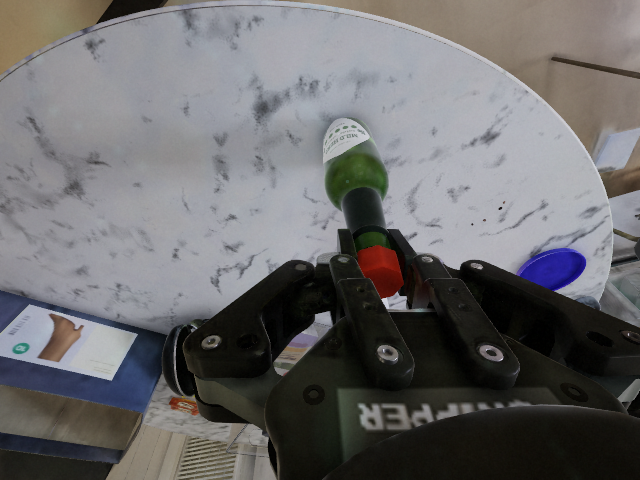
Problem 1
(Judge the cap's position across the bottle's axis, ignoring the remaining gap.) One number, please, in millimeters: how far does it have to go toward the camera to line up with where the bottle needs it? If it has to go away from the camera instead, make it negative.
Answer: -2 mm
